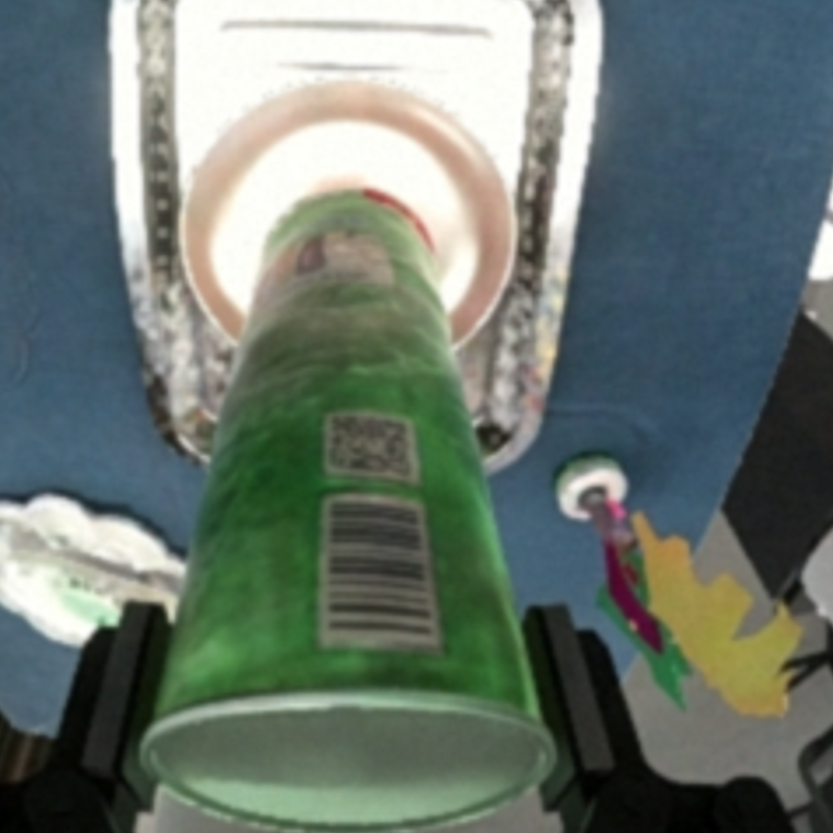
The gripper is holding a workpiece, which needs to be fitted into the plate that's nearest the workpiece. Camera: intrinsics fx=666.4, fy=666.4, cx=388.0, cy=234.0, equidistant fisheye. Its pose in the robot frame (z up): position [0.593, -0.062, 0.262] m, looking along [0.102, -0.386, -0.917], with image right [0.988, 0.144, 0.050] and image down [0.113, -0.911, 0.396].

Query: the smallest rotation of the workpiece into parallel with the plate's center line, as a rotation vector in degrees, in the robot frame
[0, 0, 0]

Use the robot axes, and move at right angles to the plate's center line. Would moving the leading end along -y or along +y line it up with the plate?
+y

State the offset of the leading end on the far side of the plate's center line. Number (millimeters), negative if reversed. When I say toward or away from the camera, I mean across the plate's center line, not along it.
+7.6

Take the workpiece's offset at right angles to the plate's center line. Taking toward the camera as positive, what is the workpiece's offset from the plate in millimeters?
-7.6 mm

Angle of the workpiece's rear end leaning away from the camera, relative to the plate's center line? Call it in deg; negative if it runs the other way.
0

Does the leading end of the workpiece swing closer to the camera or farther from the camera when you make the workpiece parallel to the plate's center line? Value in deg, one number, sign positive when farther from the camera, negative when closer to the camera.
0

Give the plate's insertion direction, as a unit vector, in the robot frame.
[0.00, 0.00, -1.00]

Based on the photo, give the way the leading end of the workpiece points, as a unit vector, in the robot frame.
[0.00, -0.01, -1.00]

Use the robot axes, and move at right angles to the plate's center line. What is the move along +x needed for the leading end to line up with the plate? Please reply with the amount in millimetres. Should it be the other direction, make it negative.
-1.1
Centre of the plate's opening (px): (347, 247)
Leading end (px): (348, 268)
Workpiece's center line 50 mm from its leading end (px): (347, 333)
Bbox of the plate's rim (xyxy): [185, 82, 510, 382]
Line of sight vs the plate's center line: 24°
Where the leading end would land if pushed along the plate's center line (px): (348, 264)
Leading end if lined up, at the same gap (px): (347, 251)
